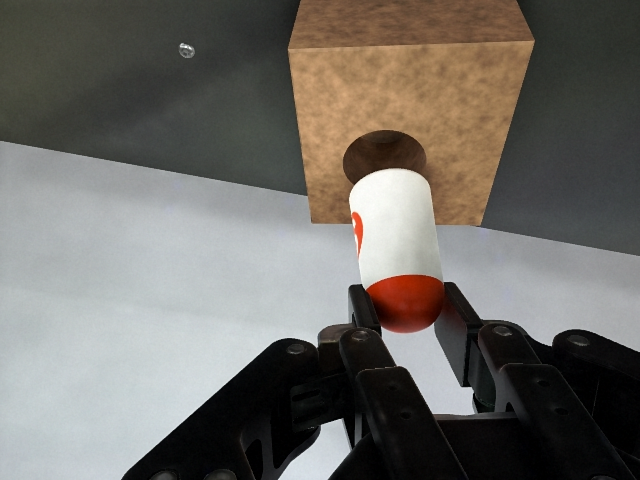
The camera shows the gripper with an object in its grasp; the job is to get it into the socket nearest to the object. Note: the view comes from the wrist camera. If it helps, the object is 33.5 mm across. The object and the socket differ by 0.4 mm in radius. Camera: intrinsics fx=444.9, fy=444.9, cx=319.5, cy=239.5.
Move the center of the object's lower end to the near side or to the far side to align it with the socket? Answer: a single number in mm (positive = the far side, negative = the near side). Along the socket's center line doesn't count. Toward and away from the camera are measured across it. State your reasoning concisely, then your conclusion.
Leading end at (388, 191), socket at (384, 164)
Gap along the axis ≈ 6.8 mm
Pushed straight in, it lands at (388, 180)
Its miss has a component of 16.2 px to the far side
Scale that way ≈ 1.8 px/mm
Offset = 16.2 / 1.8 = 9.0 mm
So: -9.0

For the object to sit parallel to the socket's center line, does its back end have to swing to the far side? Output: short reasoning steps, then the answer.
Leading end at (388, 191)
50 mm back along its center line: (404, 301)
If it were straight, that would be at (390, 291)
The difference has a component of 12.1 px to the far side
At about 1.54 px/mm, that's 12.1 / 1.54 = 7.9 mm
Its back end leans asin(7.9 / 50) = 9° that way, so its leading end points to the near side
So: no

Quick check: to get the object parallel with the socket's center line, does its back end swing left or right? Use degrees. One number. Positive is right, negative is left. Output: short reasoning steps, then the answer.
Leading end at (388, 191)
50 mm back along its center line: (404, 301)
If it were straight, that would be at (390, 291)
The difference has a component of 14.6 px right
At about 2.86 px/mm, that's 14.6 / 2.86 = 5.1 mm
Its back end leans asin(5.1 / 50) = 6° that way, so its leading end points left
So: -6

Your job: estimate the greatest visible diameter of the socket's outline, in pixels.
84 px

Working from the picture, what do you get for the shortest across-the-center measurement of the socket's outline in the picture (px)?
64 px
